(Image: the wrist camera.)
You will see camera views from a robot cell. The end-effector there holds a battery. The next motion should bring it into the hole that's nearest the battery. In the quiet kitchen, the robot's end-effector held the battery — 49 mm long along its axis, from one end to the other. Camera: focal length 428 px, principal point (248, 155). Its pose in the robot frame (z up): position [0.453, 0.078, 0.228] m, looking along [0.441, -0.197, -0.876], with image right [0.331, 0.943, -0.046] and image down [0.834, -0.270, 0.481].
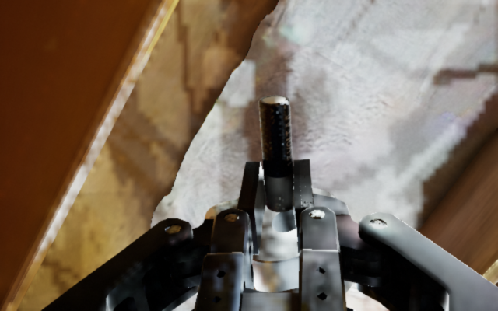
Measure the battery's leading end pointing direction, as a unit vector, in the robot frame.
[0.96, -0.25, 0.09]
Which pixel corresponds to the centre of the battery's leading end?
(280, 207)
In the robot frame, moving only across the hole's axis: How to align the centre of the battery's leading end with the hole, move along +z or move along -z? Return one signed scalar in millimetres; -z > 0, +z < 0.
0.0
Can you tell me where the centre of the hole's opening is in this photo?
(286, 220)
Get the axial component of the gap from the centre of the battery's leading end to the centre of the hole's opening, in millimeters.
7.9
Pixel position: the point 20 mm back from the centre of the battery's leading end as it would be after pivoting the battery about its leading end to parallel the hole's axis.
(266, 170)
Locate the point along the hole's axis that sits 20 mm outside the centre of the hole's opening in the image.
(273, 185)
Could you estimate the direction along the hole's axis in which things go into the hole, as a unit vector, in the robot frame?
[1.00, 0.00, 0.00]
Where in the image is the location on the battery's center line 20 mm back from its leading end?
(277, 166)
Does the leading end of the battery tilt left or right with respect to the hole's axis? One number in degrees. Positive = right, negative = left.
-15.1
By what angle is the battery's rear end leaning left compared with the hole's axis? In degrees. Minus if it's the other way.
-15.1
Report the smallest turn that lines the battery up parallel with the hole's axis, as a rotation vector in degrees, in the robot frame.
[0, 5, 14]
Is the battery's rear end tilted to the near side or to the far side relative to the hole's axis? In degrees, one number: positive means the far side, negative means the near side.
+2.6
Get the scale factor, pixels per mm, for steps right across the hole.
2.2
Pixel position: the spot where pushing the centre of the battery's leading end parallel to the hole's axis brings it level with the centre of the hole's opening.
(285, 221)
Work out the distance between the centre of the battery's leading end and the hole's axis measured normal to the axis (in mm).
0.5
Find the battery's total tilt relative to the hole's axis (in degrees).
15.3
